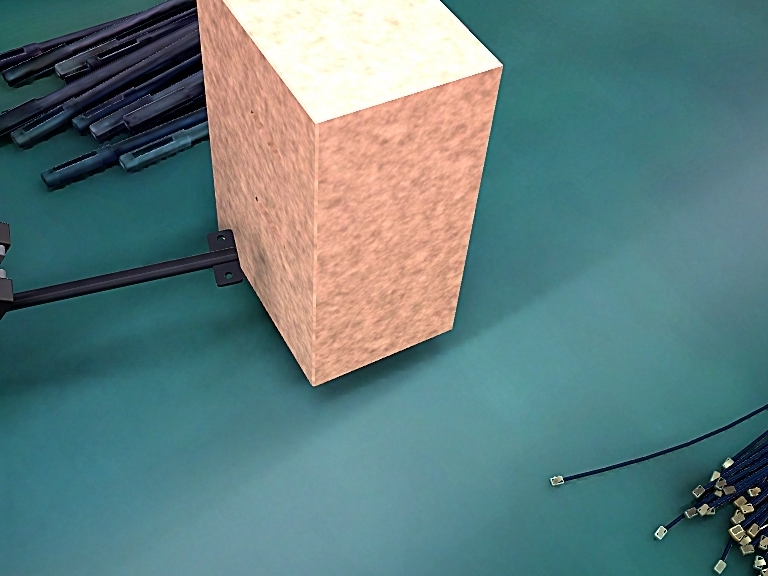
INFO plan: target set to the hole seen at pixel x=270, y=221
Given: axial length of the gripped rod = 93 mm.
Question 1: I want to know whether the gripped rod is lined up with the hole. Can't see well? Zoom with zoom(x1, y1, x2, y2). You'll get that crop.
zoom(0, 70, 390, 460)
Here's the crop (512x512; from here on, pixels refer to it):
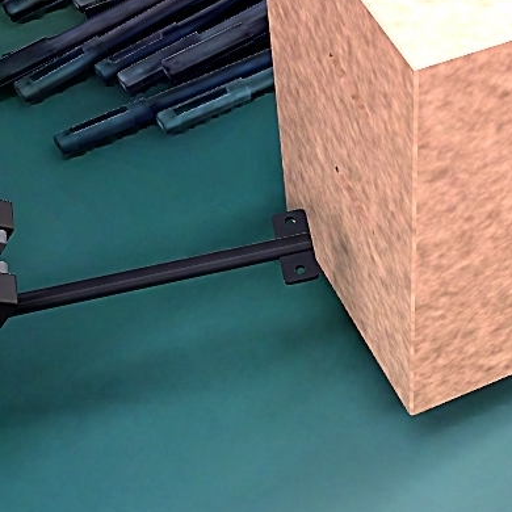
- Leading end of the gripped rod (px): [312, 241]
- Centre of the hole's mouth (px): [354, 199]
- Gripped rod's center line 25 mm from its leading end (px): [193, 266]
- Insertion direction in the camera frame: [0.87, -0.34, 0.36]
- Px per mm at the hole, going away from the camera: 1.3
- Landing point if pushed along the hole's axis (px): [352, 227]
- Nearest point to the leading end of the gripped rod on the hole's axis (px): [313, 213]
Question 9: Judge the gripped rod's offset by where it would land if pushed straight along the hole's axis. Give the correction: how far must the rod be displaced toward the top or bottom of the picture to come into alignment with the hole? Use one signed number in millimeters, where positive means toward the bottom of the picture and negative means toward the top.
-5 mm
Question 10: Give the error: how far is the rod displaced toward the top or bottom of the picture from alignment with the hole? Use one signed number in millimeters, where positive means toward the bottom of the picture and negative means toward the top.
+5 mm
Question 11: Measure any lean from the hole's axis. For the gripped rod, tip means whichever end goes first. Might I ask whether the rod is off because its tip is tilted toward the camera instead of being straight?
Yes
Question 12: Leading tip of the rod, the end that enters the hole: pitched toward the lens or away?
Toward the lens
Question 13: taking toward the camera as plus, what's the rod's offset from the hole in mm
-9 mm
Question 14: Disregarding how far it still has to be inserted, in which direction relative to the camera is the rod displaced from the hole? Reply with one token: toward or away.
away
